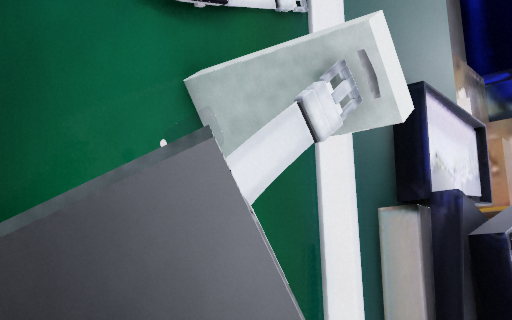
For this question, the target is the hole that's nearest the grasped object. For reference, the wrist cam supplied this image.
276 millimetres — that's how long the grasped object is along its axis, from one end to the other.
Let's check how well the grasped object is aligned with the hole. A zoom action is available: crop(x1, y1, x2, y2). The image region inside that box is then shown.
crop(250, 20, 410, 180)
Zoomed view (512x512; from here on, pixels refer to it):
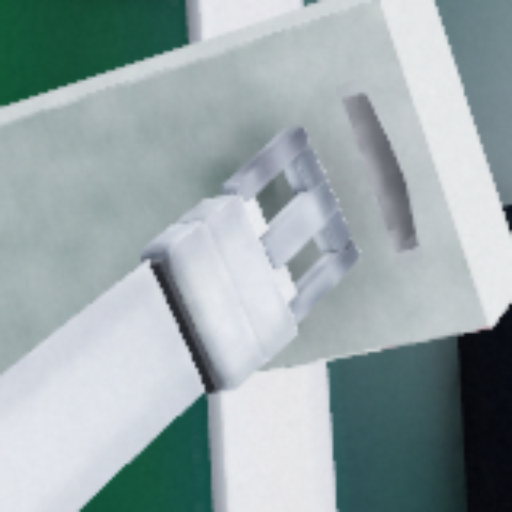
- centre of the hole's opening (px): (384, 172)
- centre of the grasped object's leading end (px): (330, 191)
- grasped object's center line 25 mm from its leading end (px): (228, 279)
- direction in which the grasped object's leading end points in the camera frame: [0.61, -0.52, 0.60]
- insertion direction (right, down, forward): [0.49, -0.44, 0.76]
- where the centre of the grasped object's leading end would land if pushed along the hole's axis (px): (342, 180)
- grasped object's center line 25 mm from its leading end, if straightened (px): (257, 259)
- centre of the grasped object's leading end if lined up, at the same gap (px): (372, 184)
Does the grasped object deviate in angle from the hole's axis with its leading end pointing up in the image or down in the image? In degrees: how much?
up, 9°
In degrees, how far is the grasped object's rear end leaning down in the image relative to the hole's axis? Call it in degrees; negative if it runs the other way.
9
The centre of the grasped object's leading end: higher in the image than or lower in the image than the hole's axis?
lower
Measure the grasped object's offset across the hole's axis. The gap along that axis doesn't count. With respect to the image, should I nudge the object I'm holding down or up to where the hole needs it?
up
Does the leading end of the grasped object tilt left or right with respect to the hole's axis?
right
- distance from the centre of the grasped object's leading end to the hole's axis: 6.0 mm
